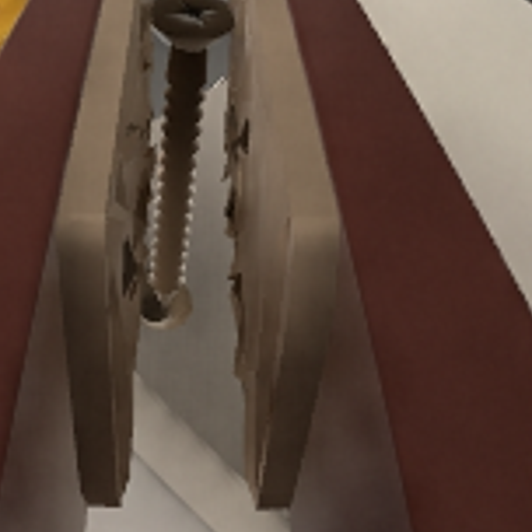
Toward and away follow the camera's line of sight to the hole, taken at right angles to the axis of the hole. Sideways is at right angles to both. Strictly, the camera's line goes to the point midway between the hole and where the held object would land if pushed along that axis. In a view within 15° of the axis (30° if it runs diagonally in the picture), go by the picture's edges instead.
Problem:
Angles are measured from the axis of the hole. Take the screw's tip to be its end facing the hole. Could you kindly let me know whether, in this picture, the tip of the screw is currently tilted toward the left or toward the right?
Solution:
The tip is tilted toward the right.
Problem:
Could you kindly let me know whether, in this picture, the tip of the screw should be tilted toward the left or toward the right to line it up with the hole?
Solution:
The tip should be tilted toward the left.
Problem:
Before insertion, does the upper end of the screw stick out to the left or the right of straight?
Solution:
left
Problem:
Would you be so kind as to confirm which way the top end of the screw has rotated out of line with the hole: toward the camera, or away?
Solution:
Away
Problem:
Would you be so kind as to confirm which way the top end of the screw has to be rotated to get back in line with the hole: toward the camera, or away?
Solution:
Toward
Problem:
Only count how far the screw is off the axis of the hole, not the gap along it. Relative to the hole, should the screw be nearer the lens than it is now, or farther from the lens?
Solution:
Farther
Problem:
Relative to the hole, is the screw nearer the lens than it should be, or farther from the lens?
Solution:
Nearer
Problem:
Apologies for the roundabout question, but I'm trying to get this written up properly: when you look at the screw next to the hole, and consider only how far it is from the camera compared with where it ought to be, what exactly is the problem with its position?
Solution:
It's too close to the camera
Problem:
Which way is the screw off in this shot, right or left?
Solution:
It's off to the right.
